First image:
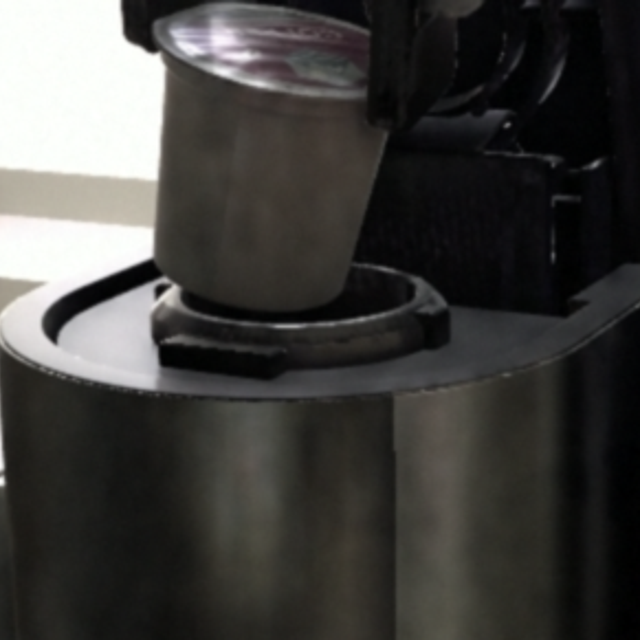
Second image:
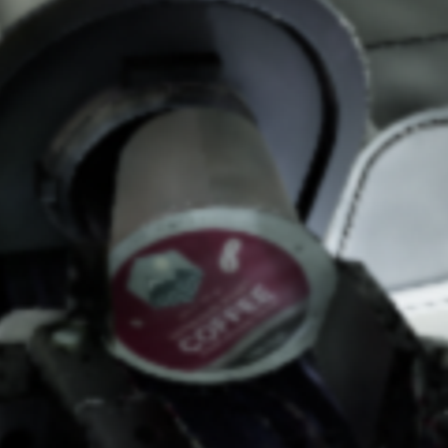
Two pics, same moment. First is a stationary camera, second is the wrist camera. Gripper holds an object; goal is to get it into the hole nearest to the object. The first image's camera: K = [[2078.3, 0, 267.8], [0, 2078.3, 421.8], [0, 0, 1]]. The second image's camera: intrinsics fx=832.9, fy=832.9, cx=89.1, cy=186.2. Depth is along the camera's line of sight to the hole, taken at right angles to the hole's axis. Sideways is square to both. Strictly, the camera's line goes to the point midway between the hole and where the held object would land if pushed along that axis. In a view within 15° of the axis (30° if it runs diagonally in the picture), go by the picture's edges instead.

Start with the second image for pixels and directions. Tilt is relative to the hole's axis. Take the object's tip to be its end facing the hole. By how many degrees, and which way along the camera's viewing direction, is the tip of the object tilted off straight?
10° away from the camera

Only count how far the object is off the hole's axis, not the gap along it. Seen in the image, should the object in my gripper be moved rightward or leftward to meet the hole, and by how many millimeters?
Leftward, 9 mm

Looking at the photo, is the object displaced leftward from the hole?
No

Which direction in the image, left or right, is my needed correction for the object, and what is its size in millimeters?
Left, 9 mm

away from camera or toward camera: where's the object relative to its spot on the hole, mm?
toward camera, 5 mm

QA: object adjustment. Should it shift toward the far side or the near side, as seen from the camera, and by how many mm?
Far side, 5 mm

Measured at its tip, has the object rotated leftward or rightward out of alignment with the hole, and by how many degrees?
Rightward, 11°

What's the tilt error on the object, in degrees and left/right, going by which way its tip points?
11° right
